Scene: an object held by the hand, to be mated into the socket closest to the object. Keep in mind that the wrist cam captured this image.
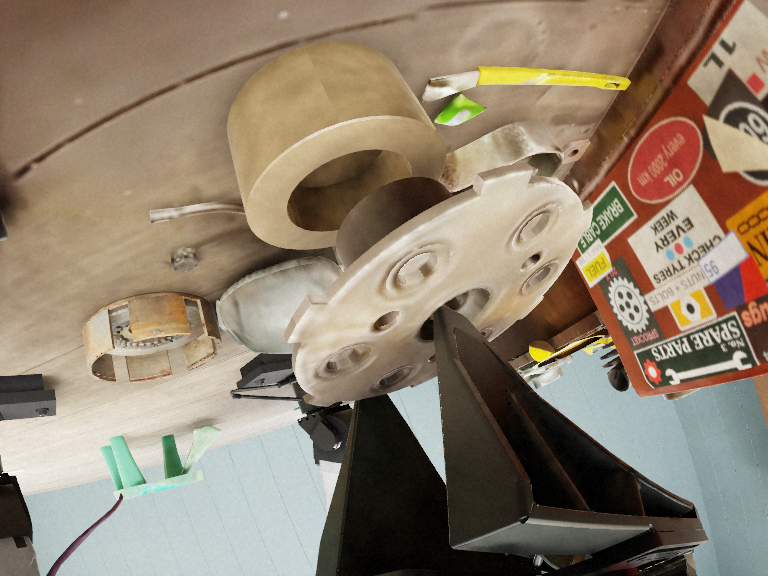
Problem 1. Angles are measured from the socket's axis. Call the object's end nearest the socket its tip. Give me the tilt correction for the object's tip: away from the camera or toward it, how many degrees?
Toward the camera, 12°
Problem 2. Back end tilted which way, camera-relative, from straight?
Toward the camera.
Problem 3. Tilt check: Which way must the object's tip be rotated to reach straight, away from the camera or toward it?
The tip must be rotated 12° toward the camera.
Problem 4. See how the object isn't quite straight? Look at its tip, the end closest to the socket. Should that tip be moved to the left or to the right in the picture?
Right
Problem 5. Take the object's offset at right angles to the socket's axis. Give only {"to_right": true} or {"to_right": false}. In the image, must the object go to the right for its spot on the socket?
{"to_right": false}
